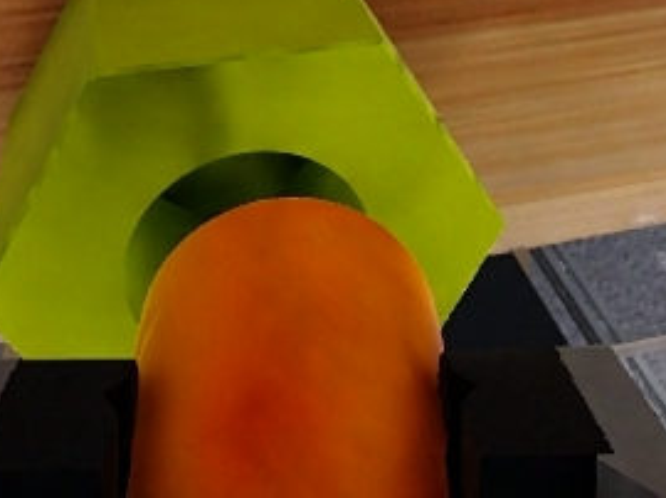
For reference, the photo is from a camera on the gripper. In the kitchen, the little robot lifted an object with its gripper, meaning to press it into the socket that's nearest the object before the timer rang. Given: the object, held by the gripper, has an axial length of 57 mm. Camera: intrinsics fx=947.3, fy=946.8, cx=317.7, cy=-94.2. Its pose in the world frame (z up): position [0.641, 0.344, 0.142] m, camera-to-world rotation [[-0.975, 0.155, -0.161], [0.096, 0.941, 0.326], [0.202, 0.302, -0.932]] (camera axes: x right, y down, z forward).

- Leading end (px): [292, 334]
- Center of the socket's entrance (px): [253, 266]
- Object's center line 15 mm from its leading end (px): [294, 444]
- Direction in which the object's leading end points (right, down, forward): [-0.04, -0.20, 0.98]
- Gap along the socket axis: 18.8 mm
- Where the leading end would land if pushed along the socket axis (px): [265, 223]
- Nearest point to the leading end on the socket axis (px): [278, 383]
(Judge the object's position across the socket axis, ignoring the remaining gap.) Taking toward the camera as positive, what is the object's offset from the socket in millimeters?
5.7 mm
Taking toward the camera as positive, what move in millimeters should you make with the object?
-5.7 mm
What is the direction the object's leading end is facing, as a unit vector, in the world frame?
[-0.15, 0.13, -0.98]
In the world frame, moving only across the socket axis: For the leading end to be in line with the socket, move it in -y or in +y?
+y
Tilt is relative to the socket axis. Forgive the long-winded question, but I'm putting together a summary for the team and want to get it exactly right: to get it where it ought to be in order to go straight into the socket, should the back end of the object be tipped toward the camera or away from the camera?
Away
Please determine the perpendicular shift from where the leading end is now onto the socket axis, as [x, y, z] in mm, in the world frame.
[2.1, 5.9, 0.0]
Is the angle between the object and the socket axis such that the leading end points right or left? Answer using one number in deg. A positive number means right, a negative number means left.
8
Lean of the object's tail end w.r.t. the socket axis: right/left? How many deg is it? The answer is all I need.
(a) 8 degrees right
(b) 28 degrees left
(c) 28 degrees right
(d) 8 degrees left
d
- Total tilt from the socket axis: 12 degrees
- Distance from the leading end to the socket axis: 6.3 mm
